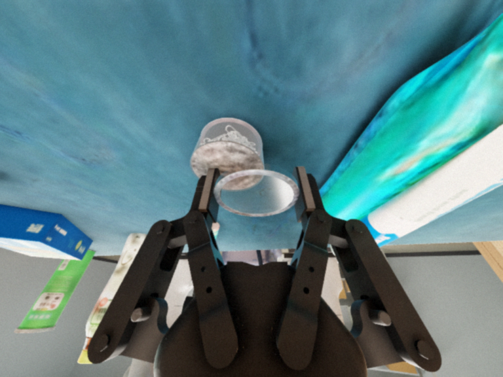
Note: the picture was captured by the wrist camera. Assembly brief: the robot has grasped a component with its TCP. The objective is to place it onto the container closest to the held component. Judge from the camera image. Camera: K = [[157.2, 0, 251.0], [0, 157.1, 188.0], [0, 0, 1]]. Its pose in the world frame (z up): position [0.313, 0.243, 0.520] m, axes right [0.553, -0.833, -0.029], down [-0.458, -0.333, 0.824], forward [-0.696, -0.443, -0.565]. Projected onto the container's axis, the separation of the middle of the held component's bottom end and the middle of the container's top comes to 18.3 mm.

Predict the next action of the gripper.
Move the component 22.9 mm left. Then slide it straight on.
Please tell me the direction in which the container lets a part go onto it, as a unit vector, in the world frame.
[0.00, 0.00, -1.00]
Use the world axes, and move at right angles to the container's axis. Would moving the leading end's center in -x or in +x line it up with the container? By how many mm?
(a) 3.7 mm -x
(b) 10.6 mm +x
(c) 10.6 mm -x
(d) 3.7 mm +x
c
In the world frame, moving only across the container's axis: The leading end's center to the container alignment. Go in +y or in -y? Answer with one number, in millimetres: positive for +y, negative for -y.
20.3
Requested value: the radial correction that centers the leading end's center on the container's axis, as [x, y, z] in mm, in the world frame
[-10.6, 20.3, 0.0]
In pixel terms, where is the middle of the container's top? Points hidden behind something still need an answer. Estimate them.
(228, 170)
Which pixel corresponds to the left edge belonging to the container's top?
(190, 167)
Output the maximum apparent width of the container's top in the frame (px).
75 px
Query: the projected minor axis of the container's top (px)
49 px
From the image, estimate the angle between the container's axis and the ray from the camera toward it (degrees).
50°
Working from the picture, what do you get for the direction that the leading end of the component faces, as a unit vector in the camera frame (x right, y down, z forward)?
[0.02, -0.82, 0.58]
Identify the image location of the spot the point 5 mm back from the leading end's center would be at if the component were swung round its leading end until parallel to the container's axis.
(256, 197)
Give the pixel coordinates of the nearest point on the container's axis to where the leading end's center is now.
(225, 189)
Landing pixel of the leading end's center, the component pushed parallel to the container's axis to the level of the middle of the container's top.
(256, 172)
